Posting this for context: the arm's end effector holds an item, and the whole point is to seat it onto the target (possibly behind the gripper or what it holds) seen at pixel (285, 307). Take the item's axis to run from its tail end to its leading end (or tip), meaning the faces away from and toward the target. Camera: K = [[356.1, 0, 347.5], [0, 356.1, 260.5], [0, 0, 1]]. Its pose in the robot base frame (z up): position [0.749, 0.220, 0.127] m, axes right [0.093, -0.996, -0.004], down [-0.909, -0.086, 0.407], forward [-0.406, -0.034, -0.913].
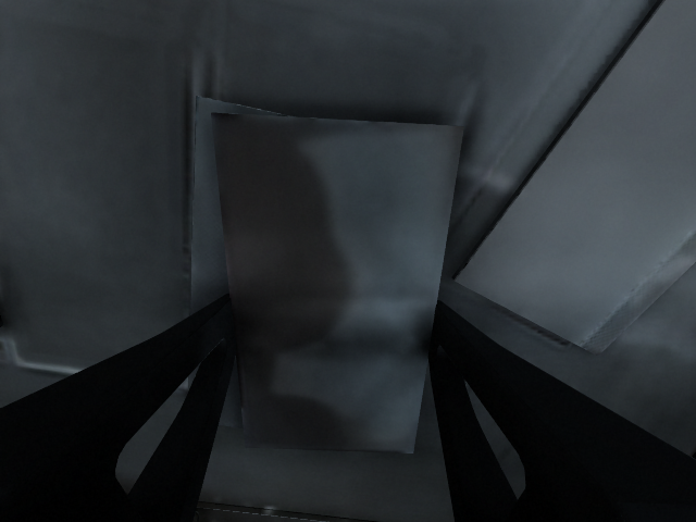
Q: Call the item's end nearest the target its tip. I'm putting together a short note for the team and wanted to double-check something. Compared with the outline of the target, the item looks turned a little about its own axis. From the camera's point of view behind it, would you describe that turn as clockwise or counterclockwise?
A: Counterclockwise
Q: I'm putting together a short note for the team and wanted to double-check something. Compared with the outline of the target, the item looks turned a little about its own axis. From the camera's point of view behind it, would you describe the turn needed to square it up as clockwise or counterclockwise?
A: Clockwise
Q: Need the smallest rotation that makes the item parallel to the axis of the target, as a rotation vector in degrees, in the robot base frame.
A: [0, -1, 0]
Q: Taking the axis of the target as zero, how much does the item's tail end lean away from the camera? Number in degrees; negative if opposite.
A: -1
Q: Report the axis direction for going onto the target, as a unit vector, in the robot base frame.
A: [0.00, 0.00, -1.00]
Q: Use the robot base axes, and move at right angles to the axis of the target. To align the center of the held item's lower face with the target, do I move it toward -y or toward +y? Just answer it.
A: +y
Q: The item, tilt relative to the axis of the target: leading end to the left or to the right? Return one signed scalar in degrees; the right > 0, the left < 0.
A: 0
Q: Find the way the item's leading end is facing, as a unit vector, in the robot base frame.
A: [-0.01, 0.00, -1.00]
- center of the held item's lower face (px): (334, 314)
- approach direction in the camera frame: [0.00, -0.41, 0.91]
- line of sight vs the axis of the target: 33 deg
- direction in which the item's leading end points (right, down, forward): [0.00, -0.40, 0.92]
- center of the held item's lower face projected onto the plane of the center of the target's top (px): (334, 310)
